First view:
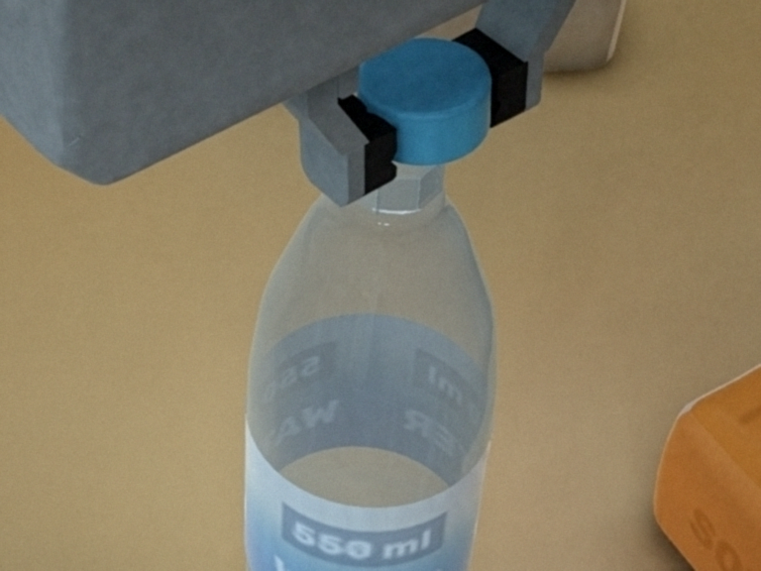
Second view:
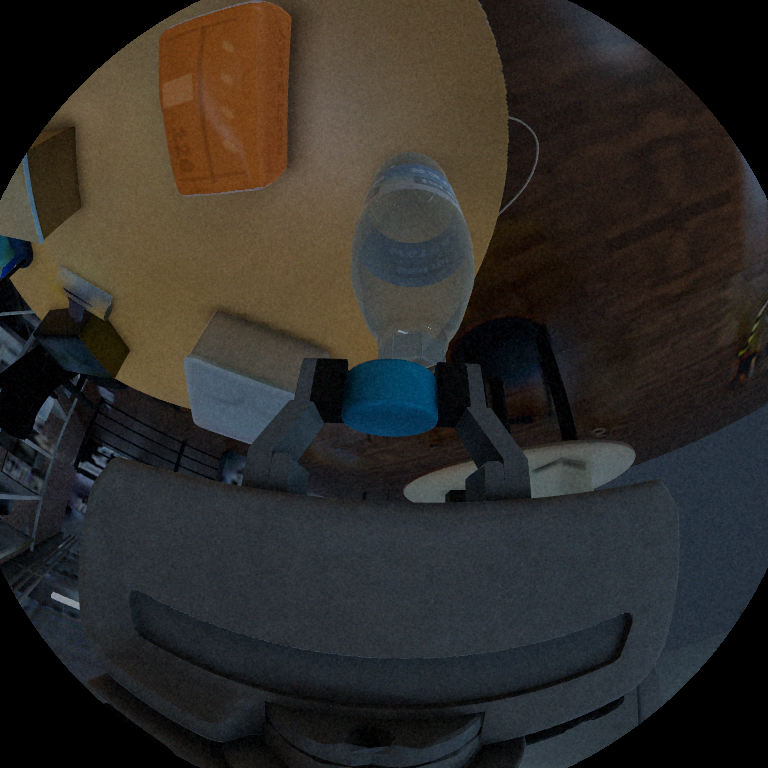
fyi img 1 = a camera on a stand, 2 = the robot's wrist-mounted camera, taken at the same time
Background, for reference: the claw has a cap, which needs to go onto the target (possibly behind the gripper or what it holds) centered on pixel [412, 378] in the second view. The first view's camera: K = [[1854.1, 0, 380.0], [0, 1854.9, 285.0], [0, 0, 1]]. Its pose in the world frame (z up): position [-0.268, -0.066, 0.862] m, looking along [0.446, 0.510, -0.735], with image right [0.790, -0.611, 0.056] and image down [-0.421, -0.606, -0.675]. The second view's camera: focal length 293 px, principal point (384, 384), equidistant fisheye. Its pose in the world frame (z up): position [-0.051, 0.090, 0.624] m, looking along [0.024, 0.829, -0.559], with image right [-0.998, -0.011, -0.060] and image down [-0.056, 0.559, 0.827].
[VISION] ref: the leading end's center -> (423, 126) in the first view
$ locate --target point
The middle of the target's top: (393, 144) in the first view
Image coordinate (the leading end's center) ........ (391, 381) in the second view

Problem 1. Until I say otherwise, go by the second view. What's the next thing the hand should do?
Swing the cap's tail end 7 degrees toward the viewer, pivoting on its leading end. Shift the cap 7.4 mm to the right and 2.3 mm away from the viewer. Then guide it straight on.
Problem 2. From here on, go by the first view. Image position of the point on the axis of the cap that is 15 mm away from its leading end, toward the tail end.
(423, 74)
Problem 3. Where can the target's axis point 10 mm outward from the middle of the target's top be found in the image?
(395, 112)
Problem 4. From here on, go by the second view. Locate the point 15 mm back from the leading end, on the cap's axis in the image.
(389, 423)
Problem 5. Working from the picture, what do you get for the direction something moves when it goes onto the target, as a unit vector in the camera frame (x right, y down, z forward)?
[0.06, -0.83, 0.56]
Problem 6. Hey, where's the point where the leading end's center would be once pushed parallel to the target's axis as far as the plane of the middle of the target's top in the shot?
(391, 373)
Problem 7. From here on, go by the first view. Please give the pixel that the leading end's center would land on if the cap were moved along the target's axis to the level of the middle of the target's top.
(422, 136)
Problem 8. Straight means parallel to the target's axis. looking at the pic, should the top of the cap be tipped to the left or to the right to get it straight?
right
